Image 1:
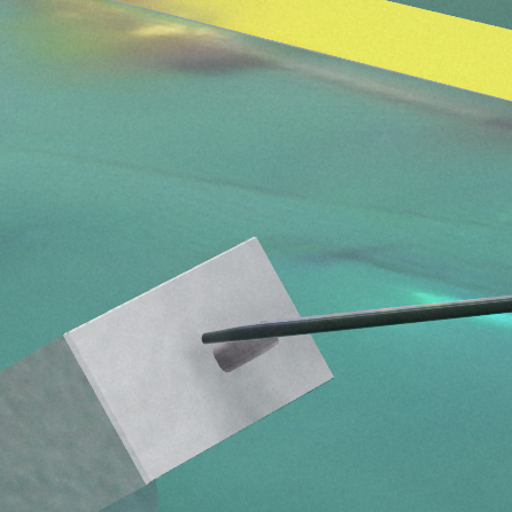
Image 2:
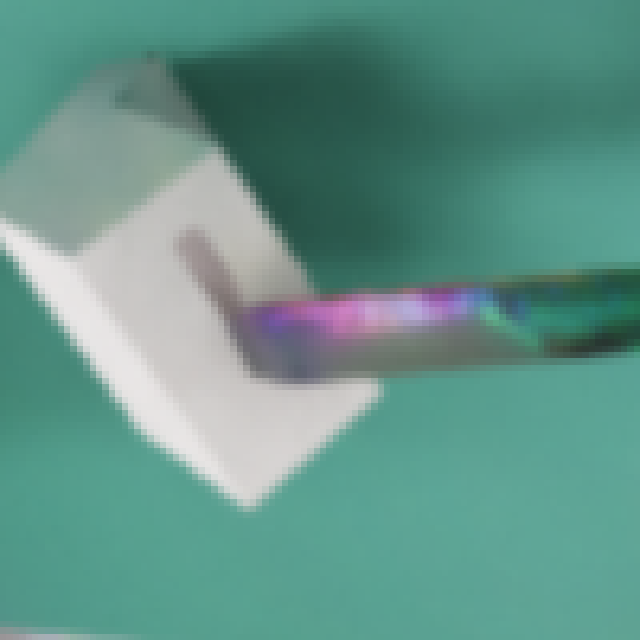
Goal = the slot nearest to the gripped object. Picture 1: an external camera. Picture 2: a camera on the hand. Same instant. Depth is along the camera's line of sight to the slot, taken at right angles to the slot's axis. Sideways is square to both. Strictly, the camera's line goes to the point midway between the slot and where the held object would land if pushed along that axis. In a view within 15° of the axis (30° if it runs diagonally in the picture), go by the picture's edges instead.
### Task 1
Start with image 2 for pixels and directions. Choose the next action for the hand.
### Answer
Swing the gripped object's tail end 20° down in the image and 3° closer to the camera, pivoting on its leading end. Roll it 12° counterclockwise, as seen from its tail end. Move the gripped object 0.007 m up in the image and 0.008 m closer to the camera. Then push it straight in.

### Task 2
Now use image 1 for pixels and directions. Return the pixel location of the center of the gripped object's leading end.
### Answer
(219, 335)

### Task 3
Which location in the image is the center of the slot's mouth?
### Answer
(246, 346)

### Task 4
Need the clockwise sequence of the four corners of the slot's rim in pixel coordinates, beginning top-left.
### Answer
(209, 349), (267, 318), (281, 343), (224, 375)

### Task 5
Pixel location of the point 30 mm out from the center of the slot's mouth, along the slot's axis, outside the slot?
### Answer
(377, 272)

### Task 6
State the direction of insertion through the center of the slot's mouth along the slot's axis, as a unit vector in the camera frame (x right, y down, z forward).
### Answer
[-0.66, 0.36, 0.66]

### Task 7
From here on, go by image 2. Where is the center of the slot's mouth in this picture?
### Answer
(211, 273)

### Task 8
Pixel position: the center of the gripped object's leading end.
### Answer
(242, 347)

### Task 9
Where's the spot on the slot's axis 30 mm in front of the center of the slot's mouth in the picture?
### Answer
(300, 319)

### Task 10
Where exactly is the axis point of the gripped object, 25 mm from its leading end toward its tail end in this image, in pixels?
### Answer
(353, 336)

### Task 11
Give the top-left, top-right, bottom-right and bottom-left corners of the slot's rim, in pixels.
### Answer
(170, 243), (196, 222), (250, 302), (225, 322)

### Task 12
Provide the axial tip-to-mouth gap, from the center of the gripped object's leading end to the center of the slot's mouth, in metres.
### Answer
0.005

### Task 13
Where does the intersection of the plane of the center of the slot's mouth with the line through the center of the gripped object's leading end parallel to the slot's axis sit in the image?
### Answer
(228, 338)

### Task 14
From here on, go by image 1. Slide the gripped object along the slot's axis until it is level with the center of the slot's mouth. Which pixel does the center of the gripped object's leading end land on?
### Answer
(198, 348)

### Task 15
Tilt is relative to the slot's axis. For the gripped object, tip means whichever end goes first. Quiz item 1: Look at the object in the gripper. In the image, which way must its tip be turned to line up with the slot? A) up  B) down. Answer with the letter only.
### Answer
B
